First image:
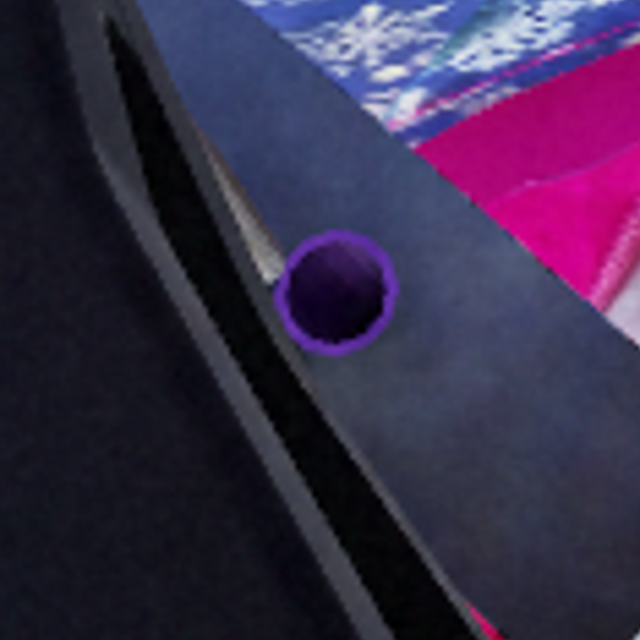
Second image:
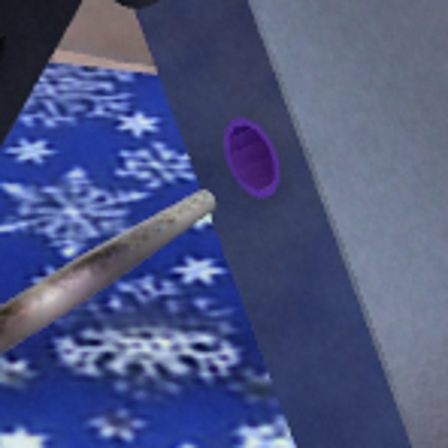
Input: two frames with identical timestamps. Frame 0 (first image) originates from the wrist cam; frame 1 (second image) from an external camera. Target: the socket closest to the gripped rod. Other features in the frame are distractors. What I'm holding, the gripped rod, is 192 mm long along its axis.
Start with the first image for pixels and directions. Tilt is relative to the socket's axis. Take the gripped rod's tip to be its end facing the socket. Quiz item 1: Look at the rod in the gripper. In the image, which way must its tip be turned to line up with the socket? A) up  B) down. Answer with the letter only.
A
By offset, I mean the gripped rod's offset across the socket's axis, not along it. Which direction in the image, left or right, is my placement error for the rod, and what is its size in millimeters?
Left, 3 mm
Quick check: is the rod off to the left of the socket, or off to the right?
It's off to the left.
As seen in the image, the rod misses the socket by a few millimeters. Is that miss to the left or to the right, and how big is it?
To the left, 3 mm
